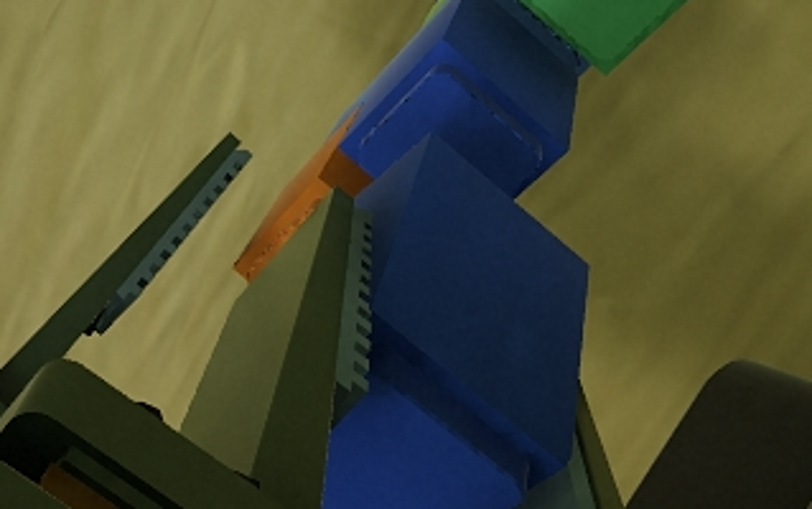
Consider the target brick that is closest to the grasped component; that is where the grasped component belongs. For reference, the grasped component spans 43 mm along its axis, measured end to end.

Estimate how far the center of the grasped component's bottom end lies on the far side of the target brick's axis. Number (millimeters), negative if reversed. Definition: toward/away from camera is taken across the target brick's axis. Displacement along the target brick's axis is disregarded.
-3.8
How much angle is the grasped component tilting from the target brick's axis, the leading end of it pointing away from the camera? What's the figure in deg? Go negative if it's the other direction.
-8
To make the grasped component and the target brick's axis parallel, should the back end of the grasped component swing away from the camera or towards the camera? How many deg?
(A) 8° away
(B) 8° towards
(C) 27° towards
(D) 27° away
B
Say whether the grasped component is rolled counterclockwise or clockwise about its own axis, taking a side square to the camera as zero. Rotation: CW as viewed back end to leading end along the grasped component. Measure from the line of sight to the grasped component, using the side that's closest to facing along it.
clockwise
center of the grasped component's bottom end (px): [441, 253]
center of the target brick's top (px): [446, 159]
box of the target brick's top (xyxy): [347, 64, 549, 248]
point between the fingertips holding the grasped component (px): [404, 339]
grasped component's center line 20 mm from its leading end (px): [416, 343]
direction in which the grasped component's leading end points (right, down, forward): [0.25, -0.51, 0.83]
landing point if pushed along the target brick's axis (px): [474, 150]
